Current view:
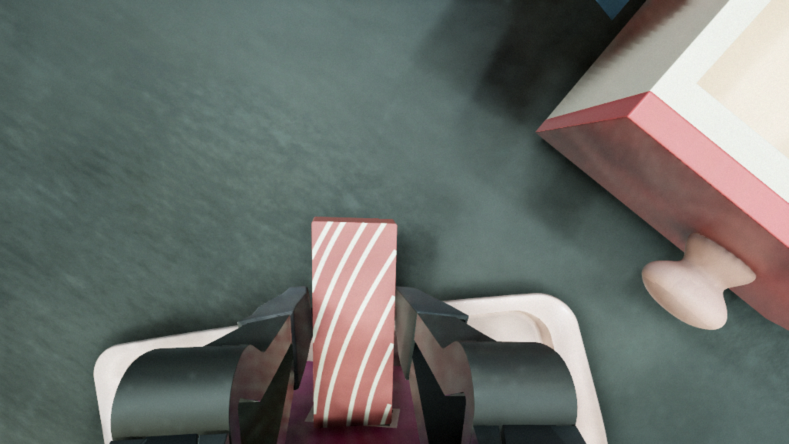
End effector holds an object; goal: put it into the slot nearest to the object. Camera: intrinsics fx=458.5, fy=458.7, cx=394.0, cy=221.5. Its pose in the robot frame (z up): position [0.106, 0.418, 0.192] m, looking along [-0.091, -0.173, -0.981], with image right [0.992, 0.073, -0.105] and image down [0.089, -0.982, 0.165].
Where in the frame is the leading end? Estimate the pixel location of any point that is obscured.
(352, 419)
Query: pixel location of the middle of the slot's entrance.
(353, 415)
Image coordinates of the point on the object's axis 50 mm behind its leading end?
(354, 284)
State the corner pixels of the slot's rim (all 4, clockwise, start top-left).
(319, 404), (393, 409), (389, 426), (312, 420)
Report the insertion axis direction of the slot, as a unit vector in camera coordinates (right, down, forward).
[0.00, 0.99, 0.17]
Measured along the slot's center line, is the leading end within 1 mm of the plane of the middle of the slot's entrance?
yes
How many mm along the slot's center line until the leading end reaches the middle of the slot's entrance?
0.1 mm
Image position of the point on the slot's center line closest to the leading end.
(353, 414)
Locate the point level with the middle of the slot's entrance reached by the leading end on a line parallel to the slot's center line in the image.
(352, 419)
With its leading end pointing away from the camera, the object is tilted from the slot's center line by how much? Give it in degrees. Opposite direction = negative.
1
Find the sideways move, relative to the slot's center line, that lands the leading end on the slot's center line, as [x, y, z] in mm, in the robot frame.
[-0.2, 0.0, -2.5]
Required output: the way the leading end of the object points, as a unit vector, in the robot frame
[0.05, -1.00, -0.01]
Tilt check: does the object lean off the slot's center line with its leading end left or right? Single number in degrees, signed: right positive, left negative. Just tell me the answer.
-1
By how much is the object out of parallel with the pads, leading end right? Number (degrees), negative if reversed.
0
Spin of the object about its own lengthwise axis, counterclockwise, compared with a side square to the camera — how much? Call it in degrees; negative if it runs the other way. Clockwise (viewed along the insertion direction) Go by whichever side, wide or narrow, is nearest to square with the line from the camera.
2
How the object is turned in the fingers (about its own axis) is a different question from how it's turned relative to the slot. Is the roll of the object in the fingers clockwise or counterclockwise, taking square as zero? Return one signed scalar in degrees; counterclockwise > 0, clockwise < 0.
1
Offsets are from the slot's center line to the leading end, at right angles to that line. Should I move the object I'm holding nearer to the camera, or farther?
I should move it farther.
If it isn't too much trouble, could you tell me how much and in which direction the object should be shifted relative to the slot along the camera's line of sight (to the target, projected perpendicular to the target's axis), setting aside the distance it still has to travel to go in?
2.5 mm away from the camera
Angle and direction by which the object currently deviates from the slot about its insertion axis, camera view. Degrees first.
13° counterclockwise
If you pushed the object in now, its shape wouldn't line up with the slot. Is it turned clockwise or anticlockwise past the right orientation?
It's turned anticlockwise past it.
